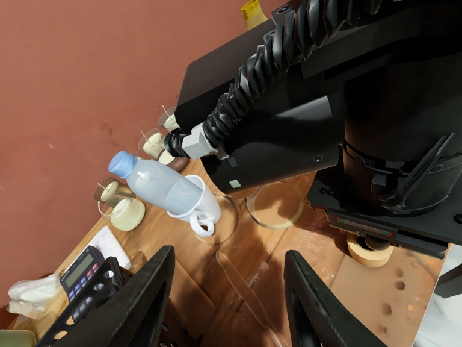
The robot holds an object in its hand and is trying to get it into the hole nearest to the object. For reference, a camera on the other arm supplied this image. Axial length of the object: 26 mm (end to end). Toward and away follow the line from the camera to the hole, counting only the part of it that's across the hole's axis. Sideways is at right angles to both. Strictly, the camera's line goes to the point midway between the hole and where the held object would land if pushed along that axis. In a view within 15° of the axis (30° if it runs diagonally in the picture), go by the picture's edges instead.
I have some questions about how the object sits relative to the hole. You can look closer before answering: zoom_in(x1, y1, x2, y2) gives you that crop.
zoom_in(320, 200, 420, 300)
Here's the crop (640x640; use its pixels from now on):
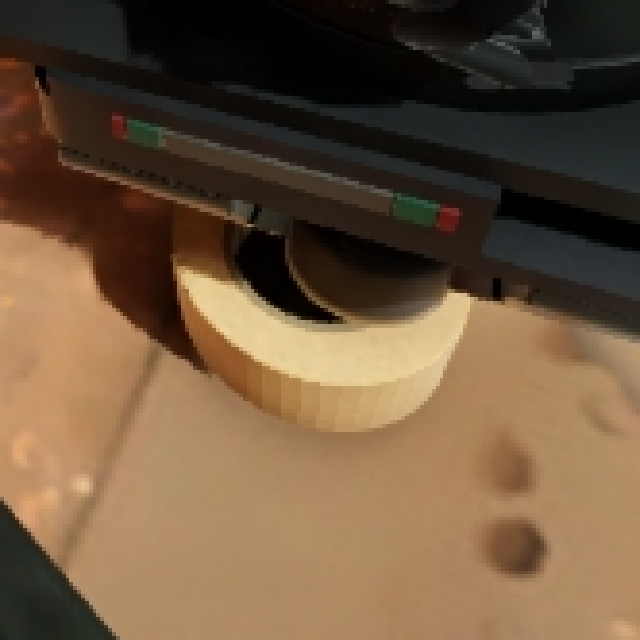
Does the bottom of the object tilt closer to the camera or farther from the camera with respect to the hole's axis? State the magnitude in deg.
closer, 8 degrees
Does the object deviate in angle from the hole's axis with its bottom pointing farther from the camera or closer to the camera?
closer
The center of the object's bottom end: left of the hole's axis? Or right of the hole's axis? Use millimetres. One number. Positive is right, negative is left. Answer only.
+7.2
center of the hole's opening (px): (312, 253)
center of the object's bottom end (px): (365, 263)
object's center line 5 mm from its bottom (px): (368, 250)
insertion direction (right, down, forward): [0.47, 0.53, 0.70]
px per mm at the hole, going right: 7.2
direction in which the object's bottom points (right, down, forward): [0.40, 0.65, 0.65]
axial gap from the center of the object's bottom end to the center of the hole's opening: 2.7 mm
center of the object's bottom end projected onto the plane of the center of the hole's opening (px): (364, 267)
